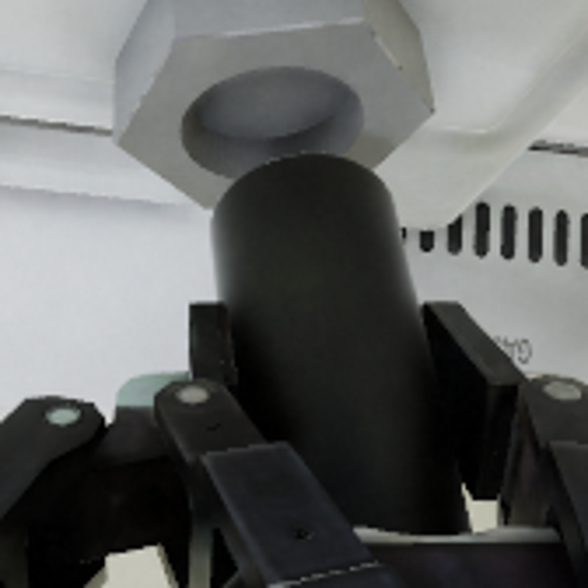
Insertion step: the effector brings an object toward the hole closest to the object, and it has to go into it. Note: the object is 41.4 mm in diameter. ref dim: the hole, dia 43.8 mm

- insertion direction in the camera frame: [-0.02, -0.90, 0.43]
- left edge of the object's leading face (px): [209, 234]
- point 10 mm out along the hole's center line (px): [274, 164]
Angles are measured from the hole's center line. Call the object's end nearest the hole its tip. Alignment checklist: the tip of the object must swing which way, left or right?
right
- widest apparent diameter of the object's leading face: 185 px
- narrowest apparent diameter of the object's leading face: 133 px
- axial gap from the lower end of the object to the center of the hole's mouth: 0.0263 m
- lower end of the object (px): [300, 222]
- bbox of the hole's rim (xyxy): [180, 67, 364, 181]
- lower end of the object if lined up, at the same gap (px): [280, 224]
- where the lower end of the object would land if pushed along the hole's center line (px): [291, 127]
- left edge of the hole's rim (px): [180, 141]
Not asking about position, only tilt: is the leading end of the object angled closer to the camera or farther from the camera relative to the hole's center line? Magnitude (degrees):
16° farther
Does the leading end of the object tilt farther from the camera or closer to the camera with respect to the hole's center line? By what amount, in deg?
16° farther
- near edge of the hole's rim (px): [264, 68]
